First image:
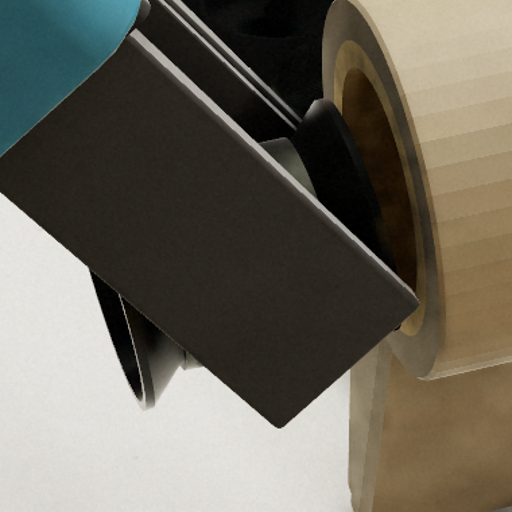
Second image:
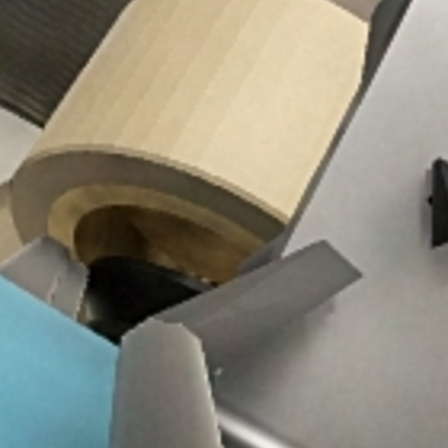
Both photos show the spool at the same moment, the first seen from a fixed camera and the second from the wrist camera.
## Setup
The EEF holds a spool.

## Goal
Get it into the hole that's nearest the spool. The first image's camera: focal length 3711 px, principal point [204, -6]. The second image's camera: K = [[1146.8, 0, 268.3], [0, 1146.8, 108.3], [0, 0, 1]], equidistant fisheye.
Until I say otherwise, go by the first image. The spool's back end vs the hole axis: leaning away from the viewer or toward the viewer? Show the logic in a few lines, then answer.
Leading end at [360, 213]
30 mm back along its center line: [137, 284]
If it were straight, that would be at [133, 263]
The difference has a component of 1.8 px away from the viewer
At about 1.2 px/mm, that's 1.8 / 1.2 = 1.5 mm
Its back end leans asin(1.5 / 30) = 3° that way, so its leading end points toward the viewer
Answer: away

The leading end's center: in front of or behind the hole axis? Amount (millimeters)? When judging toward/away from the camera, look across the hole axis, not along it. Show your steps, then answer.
The first image: leading end at [360, 213], hole at [378, 187]
The second image: leading end at [197, 329], hole at [188, 289]
Let g be the gap along the axis, d the offset away from the first image's camera, and s the offset downward in the first image
s ≈ 2.7 mm
In the first image it looks 3.0 mm out along the axis: 0.98 g + 0.22 d = 3.0
In the second image it looks 3.3 mm across the axis (right is positive): -0.91 d + 0.42 s = 3.3
Solving: g = 3.6 mm, d = -2.4 mm
Answer: in front, 2.4 mm

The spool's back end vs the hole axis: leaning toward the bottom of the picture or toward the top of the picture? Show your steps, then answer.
Leading end at [360, 213]
30 mm back along its center line: [137, 284]
If it were straight, that would be at [133, 263]
The difference has a component of 21.0 px toward the bottom of the picture
At about 7.94 px/mm, that's 21.0 / 7.94 = 2.6 mm
Its back end leans asin(2.6 / 30) = 5° that way, so its leading end points toward the top of the picture
Answer: down
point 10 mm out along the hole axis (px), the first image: [304, 204]
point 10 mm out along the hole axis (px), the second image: [153, 356]
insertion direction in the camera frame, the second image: [0.38, -0.71, 0.59]
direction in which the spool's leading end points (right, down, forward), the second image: [0.41, -0.76, 0.51]
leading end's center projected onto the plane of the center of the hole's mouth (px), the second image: [209, 306]
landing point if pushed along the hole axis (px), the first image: [387, 207]
